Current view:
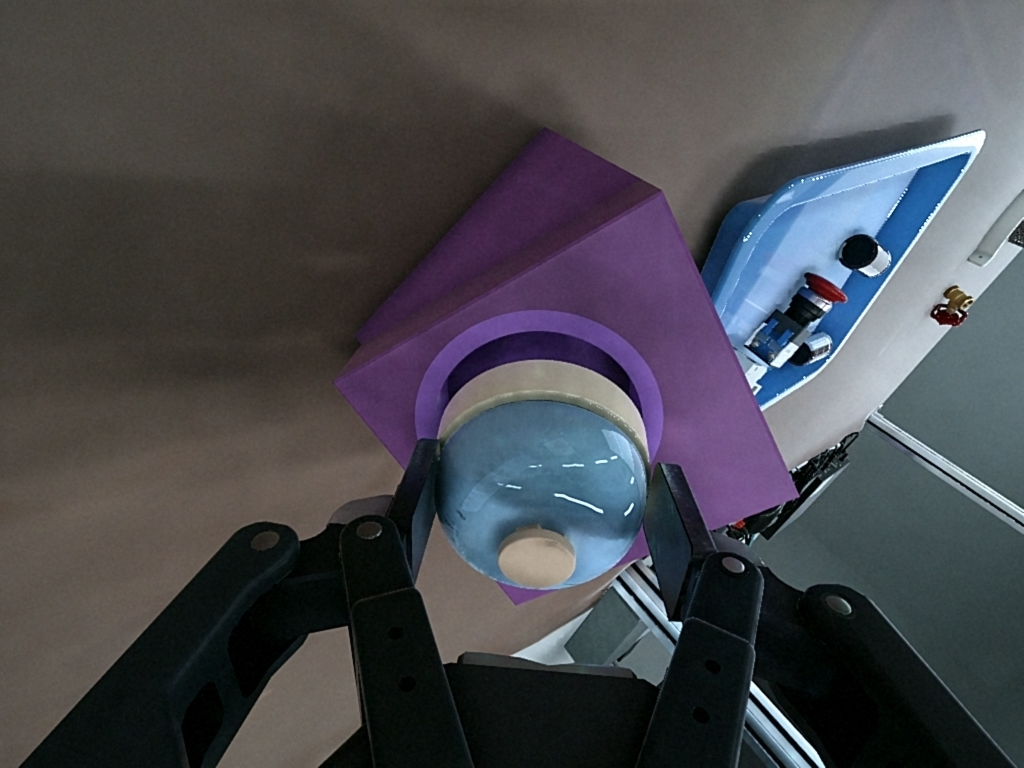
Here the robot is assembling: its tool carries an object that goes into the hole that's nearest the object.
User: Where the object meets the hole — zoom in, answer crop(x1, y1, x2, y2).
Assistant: crop(370, 250, 790, 670)
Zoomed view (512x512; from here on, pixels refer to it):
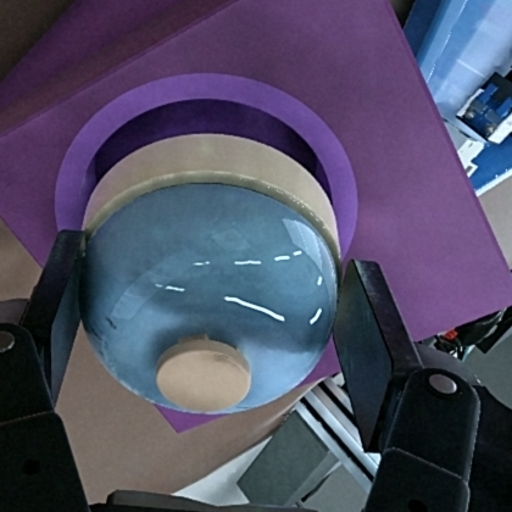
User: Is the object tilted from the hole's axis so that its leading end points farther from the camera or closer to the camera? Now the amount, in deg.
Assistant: closer, 7°
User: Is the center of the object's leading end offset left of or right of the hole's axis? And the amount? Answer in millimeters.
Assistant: right, 1.0 mm
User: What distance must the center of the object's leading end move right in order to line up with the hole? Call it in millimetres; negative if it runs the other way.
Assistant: -1.0
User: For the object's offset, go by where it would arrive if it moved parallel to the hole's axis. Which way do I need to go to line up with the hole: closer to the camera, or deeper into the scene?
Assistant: Closer to the camera.
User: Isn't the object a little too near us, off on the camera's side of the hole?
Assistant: No
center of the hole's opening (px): (204, 217)
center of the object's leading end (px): (208, 241)
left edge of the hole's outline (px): (79, 217)
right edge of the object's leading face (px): (335, 243)
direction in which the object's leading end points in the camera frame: [0.07, -0.55, 0.83]
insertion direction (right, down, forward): [0.05, -0.45, 0.89]
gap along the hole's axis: 4.9 mm
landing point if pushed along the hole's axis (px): (208, 231)
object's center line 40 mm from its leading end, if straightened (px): (209, 347)
